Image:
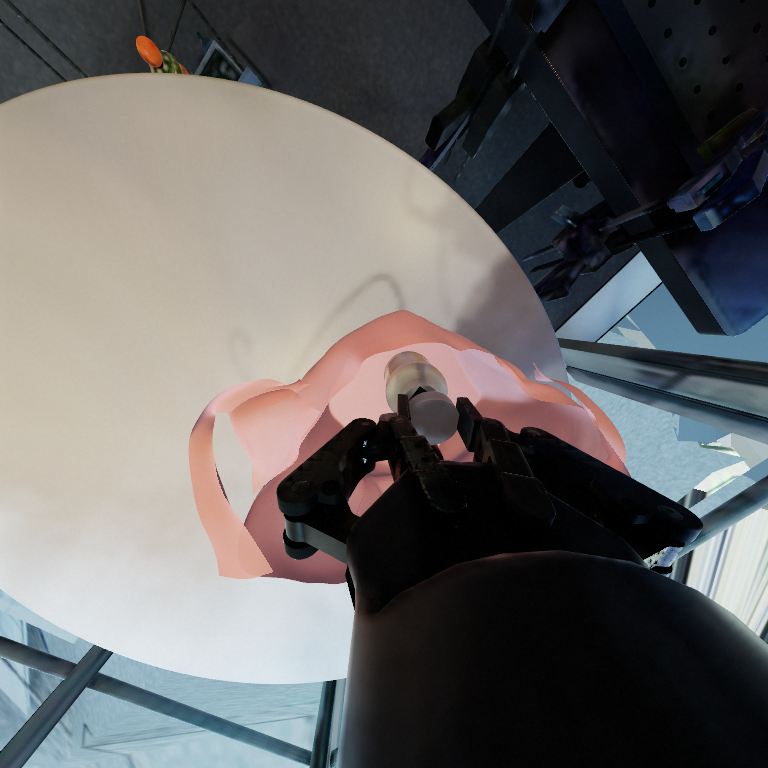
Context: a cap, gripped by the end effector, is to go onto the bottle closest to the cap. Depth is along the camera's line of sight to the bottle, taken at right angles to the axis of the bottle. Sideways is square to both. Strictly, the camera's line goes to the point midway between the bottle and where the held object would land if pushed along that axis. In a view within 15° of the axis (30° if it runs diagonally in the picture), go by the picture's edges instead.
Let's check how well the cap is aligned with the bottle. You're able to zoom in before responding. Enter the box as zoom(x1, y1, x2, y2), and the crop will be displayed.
zoom(380, 360, 480, 460)
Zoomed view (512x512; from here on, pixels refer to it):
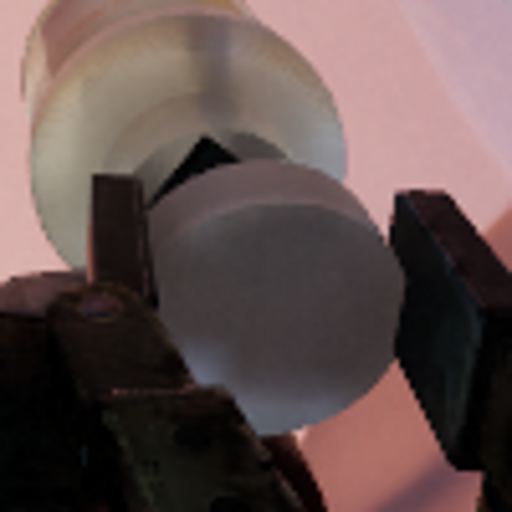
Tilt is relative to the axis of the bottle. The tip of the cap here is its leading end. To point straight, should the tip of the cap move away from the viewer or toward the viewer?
away
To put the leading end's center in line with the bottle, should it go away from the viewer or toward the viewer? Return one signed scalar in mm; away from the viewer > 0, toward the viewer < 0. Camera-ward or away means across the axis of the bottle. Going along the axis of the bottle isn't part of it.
-6.4
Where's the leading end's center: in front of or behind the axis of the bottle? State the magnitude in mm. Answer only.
6.4 mm behind
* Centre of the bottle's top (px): (214, 225)
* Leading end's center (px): (251, 278)
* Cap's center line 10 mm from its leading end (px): (266, 317)
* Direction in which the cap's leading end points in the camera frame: [-0.03, -0.42, 0.91]
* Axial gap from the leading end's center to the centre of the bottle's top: 8.3 mm
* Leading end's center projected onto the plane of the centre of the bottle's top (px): (239, 255)
